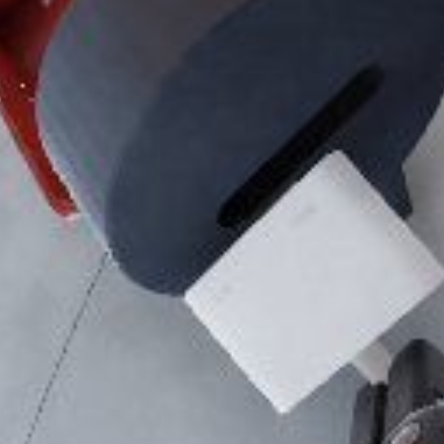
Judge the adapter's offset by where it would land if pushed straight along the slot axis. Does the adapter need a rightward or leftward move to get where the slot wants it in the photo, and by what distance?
Rightward, 14 mm
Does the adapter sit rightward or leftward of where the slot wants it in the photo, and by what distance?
Leftward, 14 mm
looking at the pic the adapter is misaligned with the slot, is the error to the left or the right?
to the left
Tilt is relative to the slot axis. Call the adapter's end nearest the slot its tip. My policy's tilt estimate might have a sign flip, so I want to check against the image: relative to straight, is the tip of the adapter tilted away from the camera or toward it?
The tip is tilted toward the camera.
